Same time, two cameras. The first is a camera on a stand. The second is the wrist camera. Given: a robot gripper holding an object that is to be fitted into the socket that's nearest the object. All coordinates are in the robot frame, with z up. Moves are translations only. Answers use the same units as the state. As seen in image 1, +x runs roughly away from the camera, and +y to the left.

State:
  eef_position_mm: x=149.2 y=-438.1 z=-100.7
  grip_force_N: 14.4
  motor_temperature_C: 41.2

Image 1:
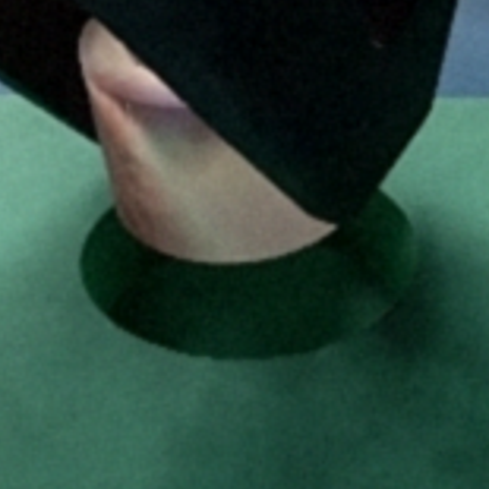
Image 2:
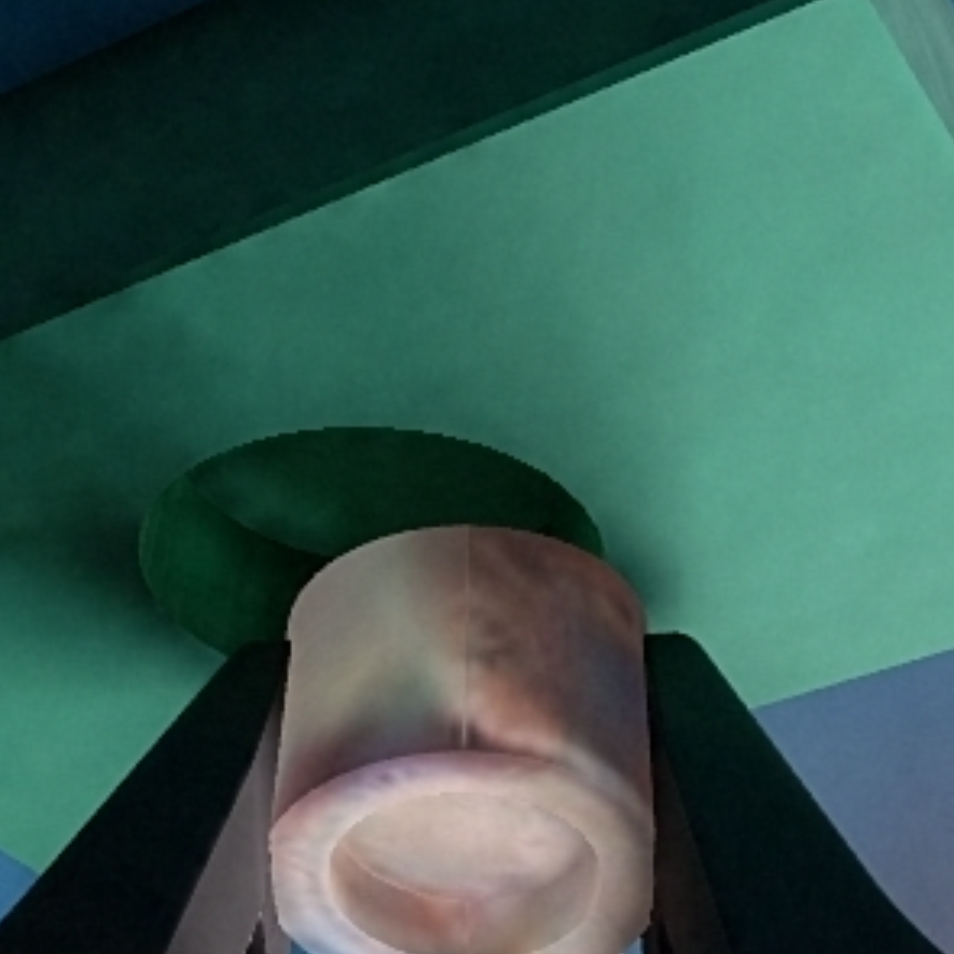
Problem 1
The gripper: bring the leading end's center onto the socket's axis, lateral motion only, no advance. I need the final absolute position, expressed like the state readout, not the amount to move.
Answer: x=141.1 y=-439.3 z=-100.7
